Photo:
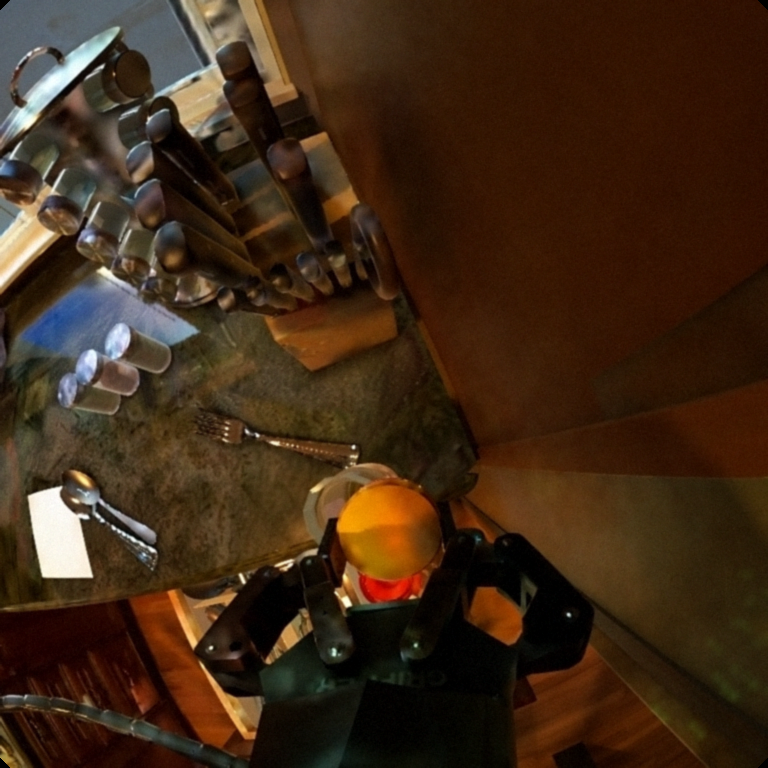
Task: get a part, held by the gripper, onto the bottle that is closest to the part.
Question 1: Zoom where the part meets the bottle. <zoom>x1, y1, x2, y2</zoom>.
<zoom>220, 380, 500, 660</zoom>
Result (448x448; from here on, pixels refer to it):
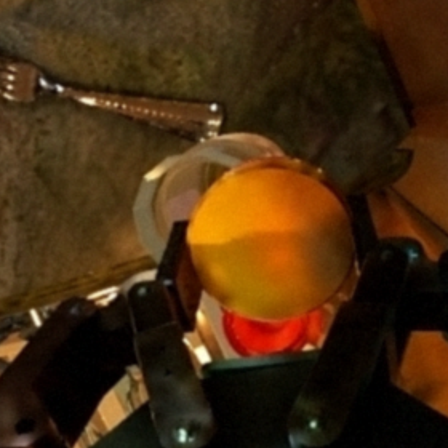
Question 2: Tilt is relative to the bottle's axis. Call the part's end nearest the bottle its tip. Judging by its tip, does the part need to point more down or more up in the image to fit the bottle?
down
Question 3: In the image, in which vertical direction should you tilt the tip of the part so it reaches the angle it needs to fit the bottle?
Down
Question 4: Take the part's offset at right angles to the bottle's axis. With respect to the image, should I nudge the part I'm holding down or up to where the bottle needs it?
up
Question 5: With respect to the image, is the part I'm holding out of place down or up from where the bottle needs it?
down
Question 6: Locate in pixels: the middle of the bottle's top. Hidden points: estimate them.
(196, 216)
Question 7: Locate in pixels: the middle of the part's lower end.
(274, 230)
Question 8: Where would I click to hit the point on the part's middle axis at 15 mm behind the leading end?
(271, 240)
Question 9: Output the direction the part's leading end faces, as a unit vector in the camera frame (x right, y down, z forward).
[0.08, 0.16, 0.98]
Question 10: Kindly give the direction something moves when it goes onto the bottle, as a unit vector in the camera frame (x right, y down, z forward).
[0.09, 0.20, 0.98]
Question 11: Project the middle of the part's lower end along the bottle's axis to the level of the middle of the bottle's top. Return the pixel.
(275, 227)
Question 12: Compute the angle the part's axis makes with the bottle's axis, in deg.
2
